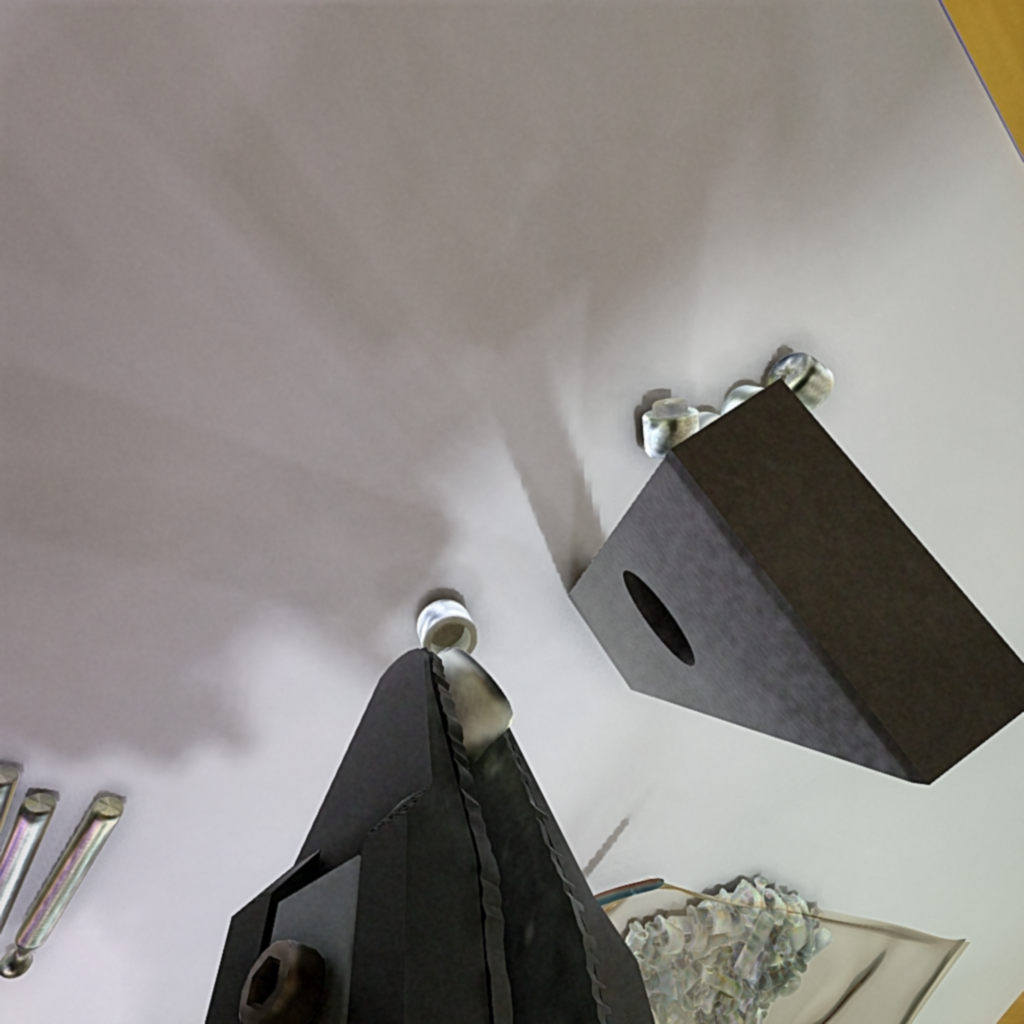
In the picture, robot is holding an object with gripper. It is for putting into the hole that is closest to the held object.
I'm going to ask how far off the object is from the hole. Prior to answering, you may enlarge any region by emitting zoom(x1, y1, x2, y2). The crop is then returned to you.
zoom(360, 420, 760, 820)
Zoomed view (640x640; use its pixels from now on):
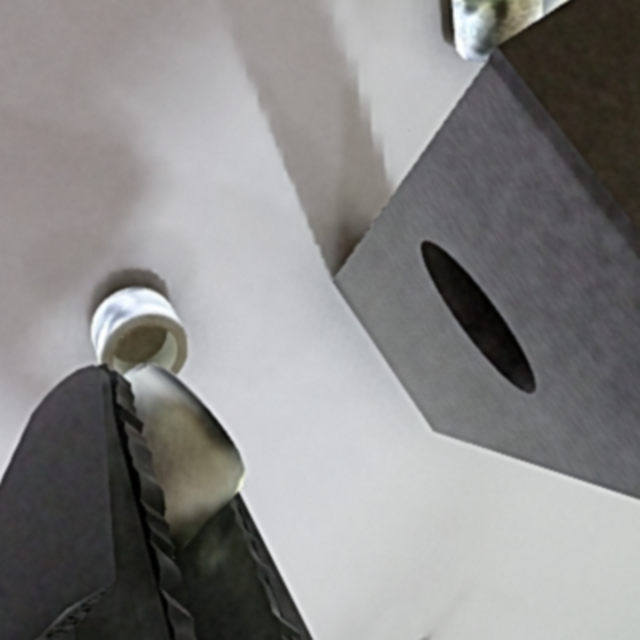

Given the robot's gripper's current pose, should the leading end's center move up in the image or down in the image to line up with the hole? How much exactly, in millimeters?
6.7 mm down

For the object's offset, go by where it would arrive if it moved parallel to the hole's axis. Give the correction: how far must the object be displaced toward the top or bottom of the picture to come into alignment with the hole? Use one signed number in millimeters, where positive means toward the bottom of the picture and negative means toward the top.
+6.7 mm

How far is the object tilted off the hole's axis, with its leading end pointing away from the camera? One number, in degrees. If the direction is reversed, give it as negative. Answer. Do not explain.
13

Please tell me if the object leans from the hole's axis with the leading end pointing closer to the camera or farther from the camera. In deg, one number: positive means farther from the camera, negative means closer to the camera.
13

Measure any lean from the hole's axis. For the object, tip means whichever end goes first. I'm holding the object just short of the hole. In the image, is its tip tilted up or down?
Up

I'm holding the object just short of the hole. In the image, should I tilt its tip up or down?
Down
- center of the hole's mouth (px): (475, 316)
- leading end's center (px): (201, 413)
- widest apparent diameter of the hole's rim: 187 px
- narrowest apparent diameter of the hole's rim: 39 px
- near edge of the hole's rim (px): (495, 307)
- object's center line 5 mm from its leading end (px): (160, 451)
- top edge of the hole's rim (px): (422, 241)
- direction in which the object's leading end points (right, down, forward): [0.73, -0.58, 0.36]
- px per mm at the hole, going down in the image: 10.8
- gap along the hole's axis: 26.9 mm
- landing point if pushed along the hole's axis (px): (436, 255)
